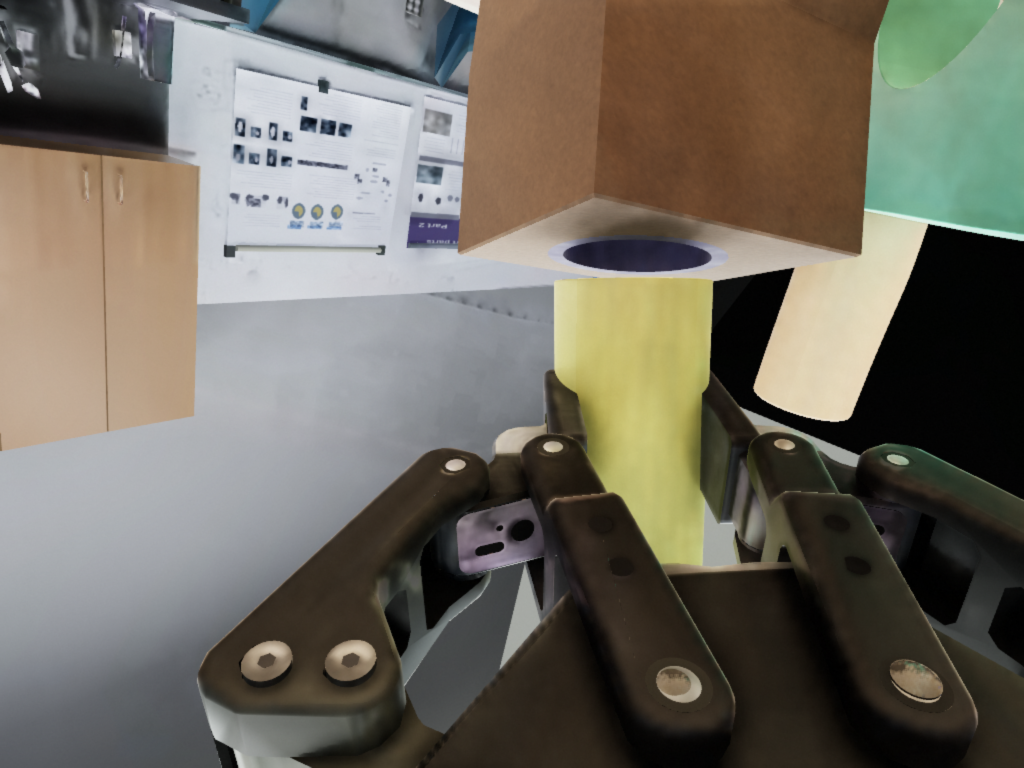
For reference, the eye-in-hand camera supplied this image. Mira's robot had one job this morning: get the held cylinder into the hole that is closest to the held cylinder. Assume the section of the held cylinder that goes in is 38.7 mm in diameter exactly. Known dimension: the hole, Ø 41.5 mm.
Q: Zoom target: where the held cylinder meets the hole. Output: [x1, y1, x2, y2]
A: [230, 50, 760, 580]
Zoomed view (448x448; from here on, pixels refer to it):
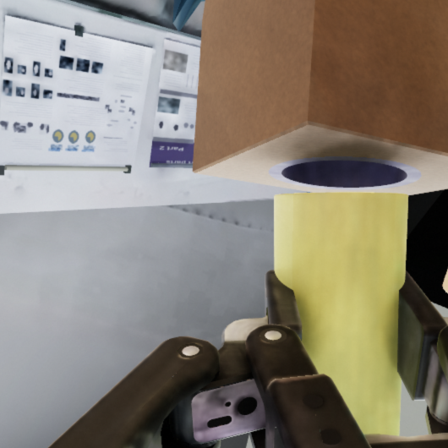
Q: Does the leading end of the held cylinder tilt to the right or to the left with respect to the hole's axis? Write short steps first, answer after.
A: Leading end at [339, 194]
50 mm back along its center line: [335, 363]
If it were straight, that would be at [328, 368]
The difference has a component of 6.6 px to the right
At about 3.46 px/mm, that's 6.6 / 3.46 = 1.9 mm
Its rear end leans asin(1.9 / 50) = 2° that way, so its leading end points to the left
Answer: Left
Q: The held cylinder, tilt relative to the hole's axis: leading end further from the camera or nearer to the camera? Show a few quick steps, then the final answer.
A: If it were straight, the held cylinder would be seen about 80° from end-on
It's seen about 88° from end-on
Its rear end leans 88 - 80 = 8° further from the camera, so its leading end points nearer to the camera
Answer: Nearer
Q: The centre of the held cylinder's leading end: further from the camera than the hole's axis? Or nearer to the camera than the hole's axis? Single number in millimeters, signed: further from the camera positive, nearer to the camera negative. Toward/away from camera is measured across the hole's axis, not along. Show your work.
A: Leading end at [339, 194], hole at [343, 175]
Gap along the axis ≈ 10.7 mm
Pushed straight in, it lands at [341, 157]
Its miss has a component of 17.5 px nearer to the camera
Scale that way ≈ 0.74 px/mm
Offset = 17.5 / 0.74 = 23.6 mm
Answer: -23.6
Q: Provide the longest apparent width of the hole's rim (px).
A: 125 px
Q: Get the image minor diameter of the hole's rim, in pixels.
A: 27 px
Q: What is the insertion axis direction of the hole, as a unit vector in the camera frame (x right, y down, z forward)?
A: [0.06, -1.00, 0.01]
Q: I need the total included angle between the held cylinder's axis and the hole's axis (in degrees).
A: 8 degrees
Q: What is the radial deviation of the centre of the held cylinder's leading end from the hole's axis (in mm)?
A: 23.7 mm
